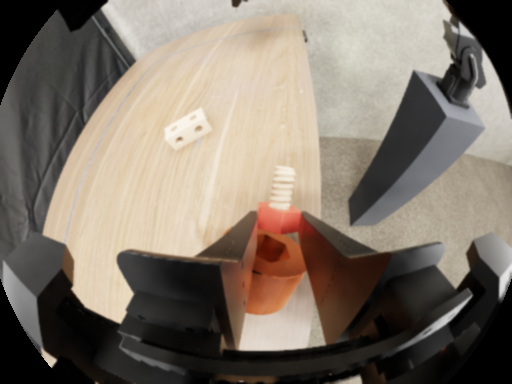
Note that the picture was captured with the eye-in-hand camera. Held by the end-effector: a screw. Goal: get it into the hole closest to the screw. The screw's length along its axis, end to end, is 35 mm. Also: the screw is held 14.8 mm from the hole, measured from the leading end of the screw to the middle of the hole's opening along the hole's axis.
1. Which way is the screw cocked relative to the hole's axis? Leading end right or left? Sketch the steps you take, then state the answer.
Leading end at (275, 226)
30 mm back along its center line: (284, 176)
If it were straight, that would be at (293, 178)
The difference has a component of 9.4 px left
At about 1.79 px/mm, that's 9.4 / 1.79 = 5.3 mm
Its back end leans asin(5.3 / 30) = 10° that way, so its leading end points right
Answer: Right
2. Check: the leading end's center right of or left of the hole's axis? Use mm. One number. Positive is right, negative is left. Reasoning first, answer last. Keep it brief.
Leading end at (275, 226), hole at (267, 246)
Gap along the axis ≈ 14.8 mm
Pushed straight in, it lands at (267, 246)
Its miss has a component of 0.3 px right
Scale that way ≈ 1.6 px/mm
Offset = 0.3 / 1.6 = 0.2 mm
Answer: 0.2
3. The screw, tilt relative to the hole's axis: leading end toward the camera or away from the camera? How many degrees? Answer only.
Toward, 4°
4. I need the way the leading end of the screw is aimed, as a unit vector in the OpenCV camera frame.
[-0.14, 0.98, 0.16]
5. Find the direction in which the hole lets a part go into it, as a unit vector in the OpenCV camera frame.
[-0.30, 0.92, 0.25]
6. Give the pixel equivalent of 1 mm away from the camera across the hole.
0.8
